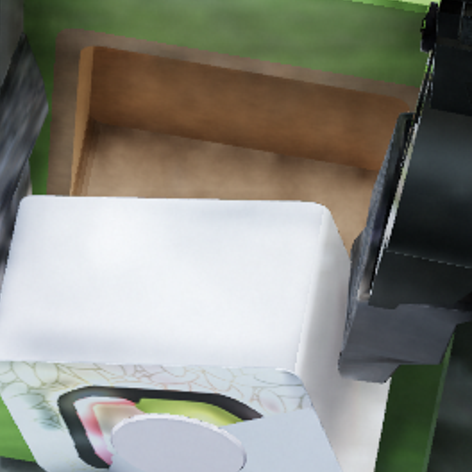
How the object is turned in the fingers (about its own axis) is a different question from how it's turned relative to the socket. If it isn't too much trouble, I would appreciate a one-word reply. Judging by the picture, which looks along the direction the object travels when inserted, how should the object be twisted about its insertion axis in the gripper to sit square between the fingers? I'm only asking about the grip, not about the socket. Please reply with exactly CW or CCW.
CW
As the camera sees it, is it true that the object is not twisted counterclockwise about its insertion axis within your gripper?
No
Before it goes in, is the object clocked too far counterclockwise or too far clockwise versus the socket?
counterclockwise
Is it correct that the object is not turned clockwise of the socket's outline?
Yes
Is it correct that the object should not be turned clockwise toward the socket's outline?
No
